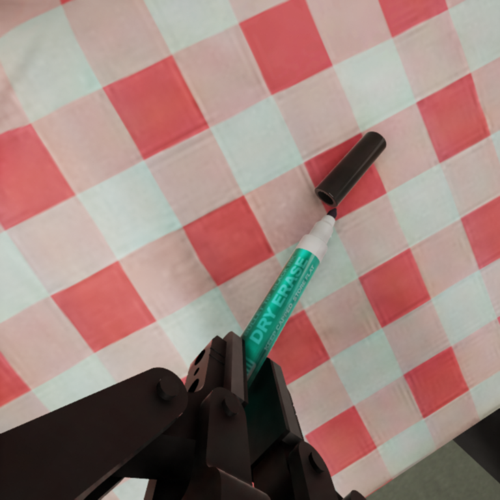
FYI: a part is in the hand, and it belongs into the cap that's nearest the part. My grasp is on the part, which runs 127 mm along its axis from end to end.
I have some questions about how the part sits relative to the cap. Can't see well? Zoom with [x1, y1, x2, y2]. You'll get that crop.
[280, 160, 380, 260]
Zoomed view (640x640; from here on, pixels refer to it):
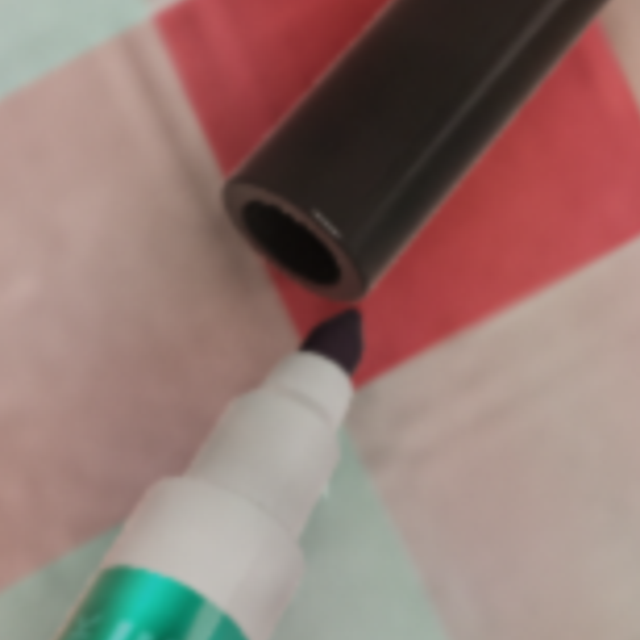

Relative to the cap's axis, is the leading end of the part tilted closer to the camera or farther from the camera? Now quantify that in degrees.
farther, 20 deg

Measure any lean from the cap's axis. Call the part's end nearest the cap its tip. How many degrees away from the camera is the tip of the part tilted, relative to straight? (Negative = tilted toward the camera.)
20°

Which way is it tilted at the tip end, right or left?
left

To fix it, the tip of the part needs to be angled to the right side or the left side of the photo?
It needs to be angled to the right side.
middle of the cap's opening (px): (290, 243)
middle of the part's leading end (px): (355, 312)
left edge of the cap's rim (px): (243, 205)
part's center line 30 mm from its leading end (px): (204, 566)
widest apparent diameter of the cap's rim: 122 px
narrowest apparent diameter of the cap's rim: 43 px
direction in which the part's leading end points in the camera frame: [0.54, -0.76, 0.35]
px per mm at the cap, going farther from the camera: 4.0

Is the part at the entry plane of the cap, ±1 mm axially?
yes
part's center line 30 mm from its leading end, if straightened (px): (136, 562)
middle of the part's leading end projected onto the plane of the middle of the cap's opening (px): (361, 305)
